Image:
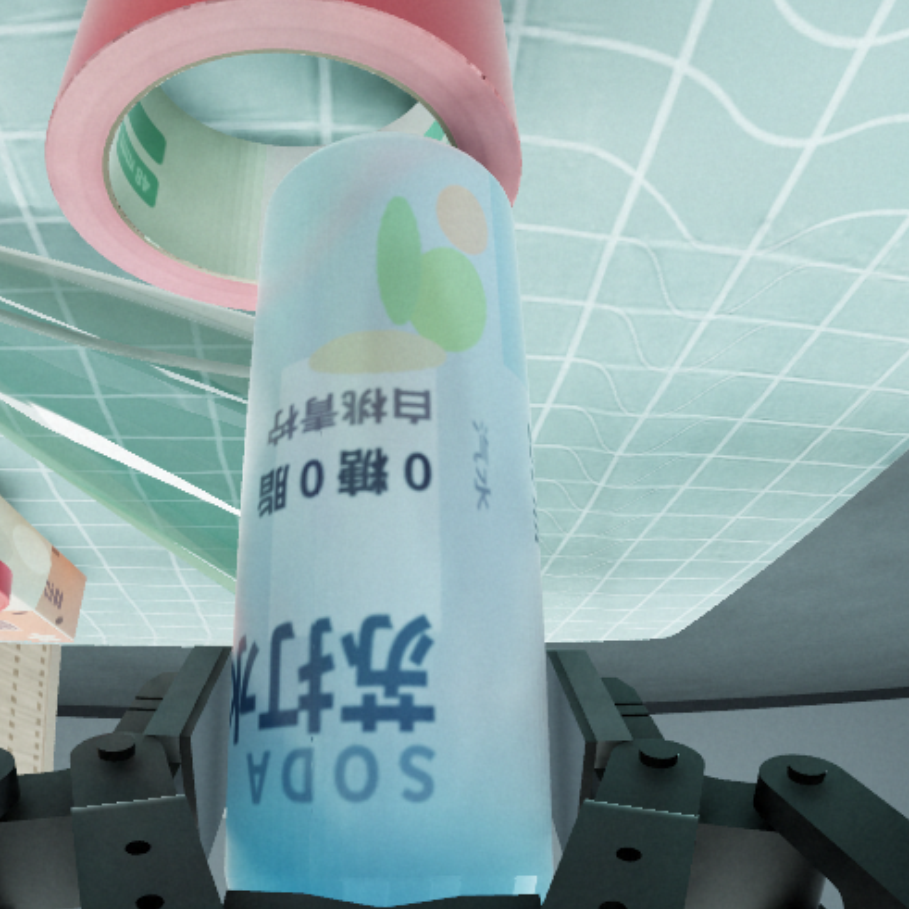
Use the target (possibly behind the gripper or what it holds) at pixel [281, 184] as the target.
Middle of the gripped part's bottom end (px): (389, 200)
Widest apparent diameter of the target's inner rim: 348 px
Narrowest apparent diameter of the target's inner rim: 228 px
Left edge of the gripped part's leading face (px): (285, 197)
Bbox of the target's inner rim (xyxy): [108, 54, 456, 283]
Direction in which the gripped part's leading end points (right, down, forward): [0.00, -0.94, 0.35]
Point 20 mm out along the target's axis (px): (275, 258)
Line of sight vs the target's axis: 48°
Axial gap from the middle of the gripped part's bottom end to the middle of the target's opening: 3 mm
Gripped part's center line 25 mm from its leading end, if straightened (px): (390, 295)
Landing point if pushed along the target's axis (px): (389, 192)
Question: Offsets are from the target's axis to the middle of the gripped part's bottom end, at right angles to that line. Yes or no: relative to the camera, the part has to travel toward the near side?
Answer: Yes
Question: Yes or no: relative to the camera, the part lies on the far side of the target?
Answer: Yes
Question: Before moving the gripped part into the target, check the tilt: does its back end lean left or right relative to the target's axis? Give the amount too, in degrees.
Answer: Left, 1°
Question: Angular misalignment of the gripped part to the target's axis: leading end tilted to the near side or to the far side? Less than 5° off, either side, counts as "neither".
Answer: neither
